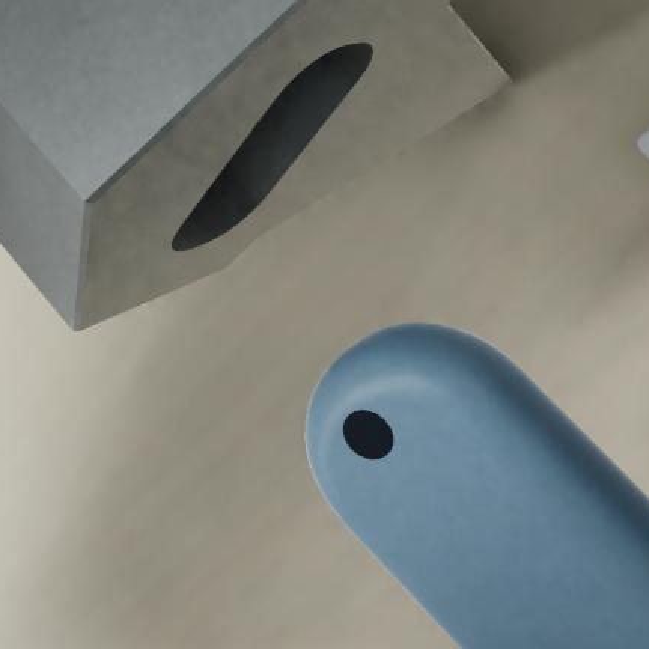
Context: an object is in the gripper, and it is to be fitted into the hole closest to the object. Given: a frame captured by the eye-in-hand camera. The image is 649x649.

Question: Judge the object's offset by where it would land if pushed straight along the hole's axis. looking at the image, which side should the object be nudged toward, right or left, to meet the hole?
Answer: right
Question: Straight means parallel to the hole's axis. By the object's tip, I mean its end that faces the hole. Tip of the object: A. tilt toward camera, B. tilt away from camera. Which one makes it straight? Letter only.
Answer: B
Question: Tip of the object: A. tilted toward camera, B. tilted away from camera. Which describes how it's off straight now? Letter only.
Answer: A
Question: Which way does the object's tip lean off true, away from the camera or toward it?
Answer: Toward
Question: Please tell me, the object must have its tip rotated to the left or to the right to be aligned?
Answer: To the right.
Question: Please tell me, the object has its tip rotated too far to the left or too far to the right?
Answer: Too far to the left.
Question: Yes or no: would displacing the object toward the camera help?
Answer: Yes
